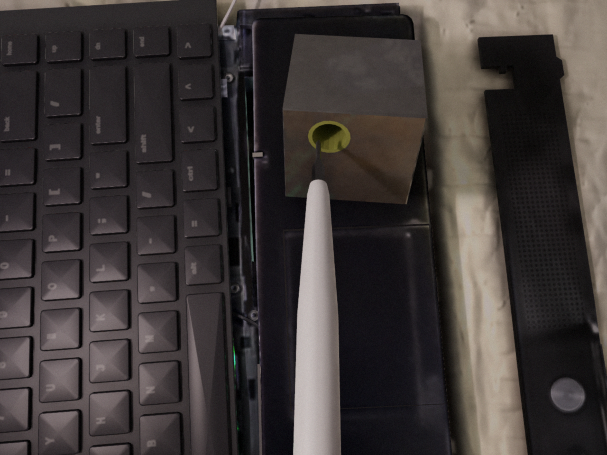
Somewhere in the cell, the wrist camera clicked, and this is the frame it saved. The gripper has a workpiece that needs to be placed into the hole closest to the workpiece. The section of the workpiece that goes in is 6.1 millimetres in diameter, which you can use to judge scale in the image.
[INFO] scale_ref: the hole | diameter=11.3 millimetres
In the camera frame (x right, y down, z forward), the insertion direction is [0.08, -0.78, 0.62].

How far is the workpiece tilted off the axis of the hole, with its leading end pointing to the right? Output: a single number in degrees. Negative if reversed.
-3.7
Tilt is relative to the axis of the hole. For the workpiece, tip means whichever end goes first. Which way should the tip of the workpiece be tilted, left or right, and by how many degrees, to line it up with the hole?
Right, 3.7 degrees
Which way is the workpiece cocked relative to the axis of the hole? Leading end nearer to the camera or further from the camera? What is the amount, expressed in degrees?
2.6° nearer
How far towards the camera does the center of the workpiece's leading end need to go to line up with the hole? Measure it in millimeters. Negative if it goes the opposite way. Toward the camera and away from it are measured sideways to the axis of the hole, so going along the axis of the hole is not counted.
-1
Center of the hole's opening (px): x=329, y=137
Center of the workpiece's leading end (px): x=318, y=139
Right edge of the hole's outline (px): x=346, y=138
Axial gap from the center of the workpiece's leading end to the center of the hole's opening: 3 mm
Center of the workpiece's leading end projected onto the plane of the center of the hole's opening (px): x=319, y=133
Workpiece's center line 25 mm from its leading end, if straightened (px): x=312, y=197
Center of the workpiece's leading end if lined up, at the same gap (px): x=328, y=143
